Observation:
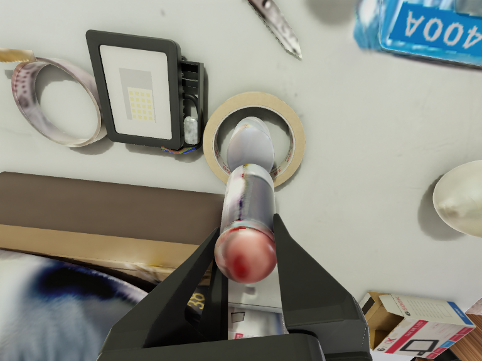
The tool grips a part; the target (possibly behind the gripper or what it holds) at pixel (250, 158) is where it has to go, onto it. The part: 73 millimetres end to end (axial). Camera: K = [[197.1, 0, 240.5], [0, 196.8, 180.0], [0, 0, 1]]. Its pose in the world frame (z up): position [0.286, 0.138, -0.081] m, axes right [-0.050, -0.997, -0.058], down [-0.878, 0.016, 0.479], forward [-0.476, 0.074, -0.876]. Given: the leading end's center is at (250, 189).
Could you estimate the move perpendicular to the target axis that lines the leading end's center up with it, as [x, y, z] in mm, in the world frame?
[26.1, -0.8, 0.0]
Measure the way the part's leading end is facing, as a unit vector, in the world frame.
[0.07, -0.01, -1.00]
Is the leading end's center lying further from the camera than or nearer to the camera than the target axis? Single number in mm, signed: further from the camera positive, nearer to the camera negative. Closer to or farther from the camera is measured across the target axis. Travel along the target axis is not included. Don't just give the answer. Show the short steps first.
Leading end at (250, 189), target at (250, 158)
Gap along the axis ≈ 5.7 mm
Pushed straight on, it lands at (250, 186)
Its miss has a component of 27.8 px further from the camera
Scale that way ≈ 1.07 px/mm
Offset = 27.8 / 1.07 = 26.0 mm
=> 26.0
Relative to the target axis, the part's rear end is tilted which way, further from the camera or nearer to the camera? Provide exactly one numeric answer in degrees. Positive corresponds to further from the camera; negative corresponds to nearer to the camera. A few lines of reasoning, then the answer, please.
If it were straight, the part would be seen about 31° from end-on
It's seen about 35° from end-on
Its rear end leans 35 - 31 = 4° further from the camera, so its leading end points nearer to the camera
=> 4
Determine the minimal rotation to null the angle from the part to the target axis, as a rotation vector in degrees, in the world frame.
[1, 4, 0]
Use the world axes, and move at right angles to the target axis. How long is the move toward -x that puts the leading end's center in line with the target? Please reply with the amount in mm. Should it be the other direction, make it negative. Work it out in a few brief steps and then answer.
Move to the right ≈ -0.8 mm, along [-0.06, -1.00, 0.00]
Move further from the camera ≈ -26.1 mm, along [-1.00, 0.06, 0.00]
x: -0.8 × -0.06 + -26.1 × -1.0 = 26.1 mm
=> -26.1
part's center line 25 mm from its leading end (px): (249, 209)
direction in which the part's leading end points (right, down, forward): [0.06, -0.54, 0.84]
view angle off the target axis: 22 deg
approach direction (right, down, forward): [0.06, -0.48, 0.88]
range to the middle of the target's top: 16.0 cm
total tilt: 4 deg
